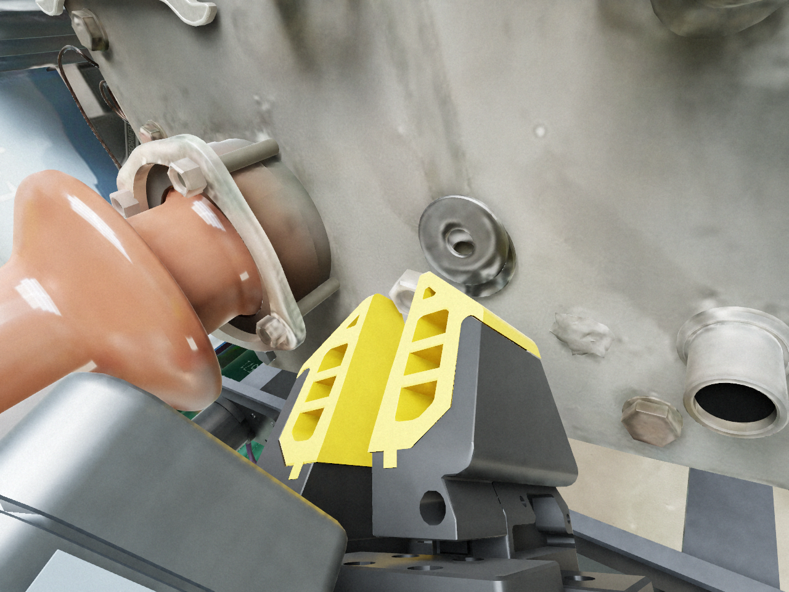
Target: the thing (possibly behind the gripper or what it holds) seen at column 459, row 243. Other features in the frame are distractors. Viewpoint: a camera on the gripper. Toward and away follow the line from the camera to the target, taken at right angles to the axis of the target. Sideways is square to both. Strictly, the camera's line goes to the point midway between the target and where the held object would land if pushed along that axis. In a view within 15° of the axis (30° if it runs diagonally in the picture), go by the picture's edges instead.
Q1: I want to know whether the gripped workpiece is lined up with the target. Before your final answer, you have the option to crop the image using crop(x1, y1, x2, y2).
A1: crop(360, 120, 600, 360)
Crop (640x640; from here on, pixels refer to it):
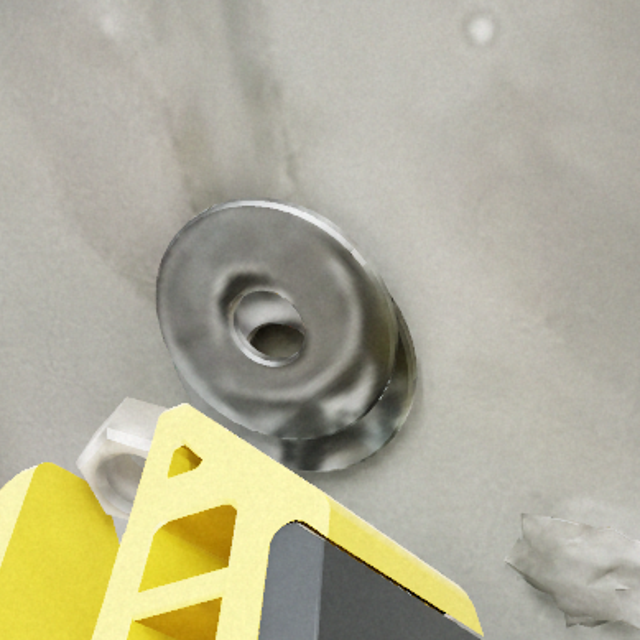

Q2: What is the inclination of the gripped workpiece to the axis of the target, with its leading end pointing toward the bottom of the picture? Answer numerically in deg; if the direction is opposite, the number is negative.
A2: -10

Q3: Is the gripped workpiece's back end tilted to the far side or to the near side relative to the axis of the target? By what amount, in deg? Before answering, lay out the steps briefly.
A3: Leading end at (155, 449)
10 mm back along its center line: (127, 497)
If it were straight, that would be at (116, 489)
The difference has a component of 1.6 px to the near side
At about 5.12 px/mm, that's 1.6 / 5.12 = 0.3 mm
Its back end leans asin(0.3 / 10) = 2° that way, so its leading end points to the far side
Answer: 2 degrees to the near side

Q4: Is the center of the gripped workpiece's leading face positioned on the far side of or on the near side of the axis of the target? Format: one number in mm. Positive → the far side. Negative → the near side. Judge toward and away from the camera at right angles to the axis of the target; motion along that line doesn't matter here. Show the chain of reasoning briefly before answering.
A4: Leading end at (155, 449), target at (266, 328)
Gap along the axis ≈ 45.0 mm
Pushed straight on, it lands at (298, 306)
Its miss has a component of 38.3 px to the near side
Scale that way ≈ 5.02 px/mm
Offset = 38.3 / 5.02 = 7.6 mm
Answer: -7.6
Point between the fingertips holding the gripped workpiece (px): (125, 445)
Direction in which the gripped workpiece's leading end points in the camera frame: [0.40, -0.63, 0.67]
